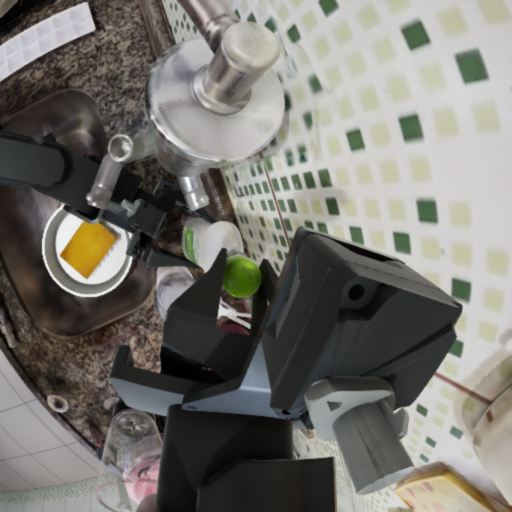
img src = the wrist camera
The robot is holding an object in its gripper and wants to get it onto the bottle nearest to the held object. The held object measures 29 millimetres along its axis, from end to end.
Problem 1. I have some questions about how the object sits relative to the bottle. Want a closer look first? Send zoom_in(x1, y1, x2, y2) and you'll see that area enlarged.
zoom_in(170, 220, 270, 320)
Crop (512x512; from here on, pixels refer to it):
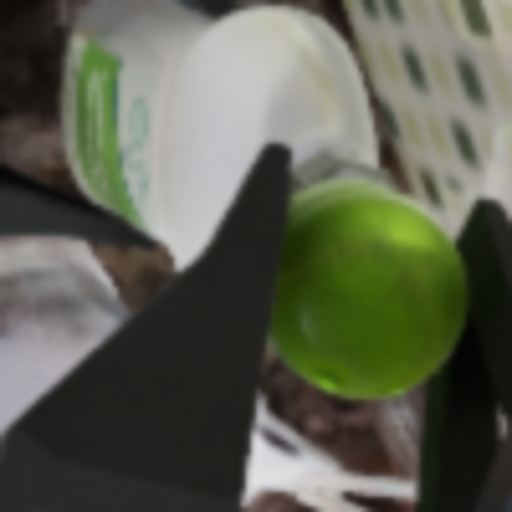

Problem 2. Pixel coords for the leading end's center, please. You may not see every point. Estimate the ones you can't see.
(344, 274)

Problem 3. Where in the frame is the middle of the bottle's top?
(351, 219)

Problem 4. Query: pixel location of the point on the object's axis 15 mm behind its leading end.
(358, 289)

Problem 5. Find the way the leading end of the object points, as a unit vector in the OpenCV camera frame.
[-0.19, -0.07, 0.98]

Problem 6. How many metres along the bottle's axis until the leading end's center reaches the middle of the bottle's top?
0.0474 m

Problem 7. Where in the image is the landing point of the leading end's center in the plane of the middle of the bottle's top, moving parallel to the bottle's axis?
(255, 210)

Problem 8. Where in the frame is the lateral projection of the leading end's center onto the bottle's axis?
(459, 282)

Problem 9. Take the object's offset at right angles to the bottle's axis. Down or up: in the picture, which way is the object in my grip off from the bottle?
up

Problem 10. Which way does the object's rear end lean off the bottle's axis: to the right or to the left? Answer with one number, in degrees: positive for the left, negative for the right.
11.8

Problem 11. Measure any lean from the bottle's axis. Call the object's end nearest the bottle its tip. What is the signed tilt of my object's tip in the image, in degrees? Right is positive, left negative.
11.8°

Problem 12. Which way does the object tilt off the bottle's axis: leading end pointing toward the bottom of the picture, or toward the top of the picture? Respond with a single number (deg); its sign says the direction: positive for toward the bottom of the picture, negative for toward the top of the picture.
6.4

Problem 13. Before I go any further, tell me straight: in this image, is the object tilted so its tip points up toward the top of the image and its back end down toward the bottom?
No
